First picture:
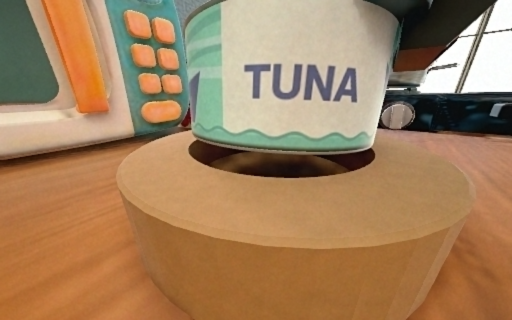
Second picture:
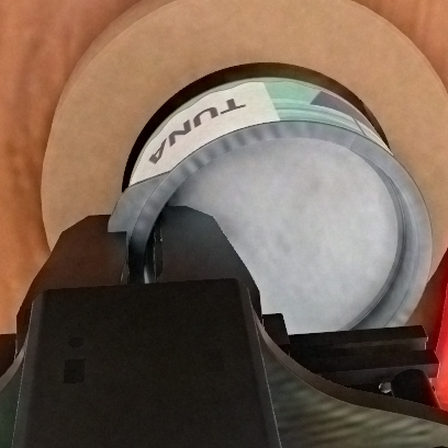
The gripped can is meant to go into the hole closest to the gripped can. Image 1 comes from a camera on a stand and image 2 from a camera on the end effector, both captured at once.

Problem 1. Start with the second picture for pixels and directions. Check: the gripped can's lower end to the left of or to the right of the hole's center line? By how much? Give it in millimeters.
Left, 0.4 mm
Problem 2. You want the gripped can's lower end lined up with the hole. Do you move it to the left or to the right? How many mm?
Right, 0.4 mm
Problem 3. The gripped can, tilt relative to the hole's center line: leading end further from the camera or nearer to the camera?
Nearer
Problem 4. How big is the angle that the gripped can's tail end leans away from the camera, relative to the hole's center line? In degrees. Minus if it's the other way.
+3
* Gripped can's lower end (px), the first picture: [277, 135]
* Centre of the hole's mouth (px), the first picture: [276, 141]
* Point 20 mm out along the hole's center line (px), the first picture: [278, 89]
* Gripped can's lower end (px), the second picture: [261, 201]
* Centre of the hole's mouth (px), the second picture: [261, 197]
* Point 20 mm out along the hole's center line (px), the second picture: [275, 230]
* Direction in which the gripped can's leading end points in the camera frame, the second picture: [-0.19, -0.40, 0.90]
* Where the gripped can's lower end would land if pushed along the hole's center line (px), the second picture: [260, 197]
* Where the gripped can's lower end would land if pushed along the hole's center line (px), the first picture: [277, 141]
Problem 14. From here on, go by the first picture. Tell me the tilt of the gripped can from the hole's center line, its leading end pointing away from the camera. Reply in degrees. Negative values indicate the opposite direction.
-3
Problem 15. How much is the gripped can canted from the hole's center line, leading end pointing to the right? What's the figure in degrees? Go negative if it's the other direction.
-1
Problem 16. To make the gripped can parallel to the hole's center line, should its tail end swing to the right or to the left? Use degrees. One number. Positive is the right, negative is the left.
-1
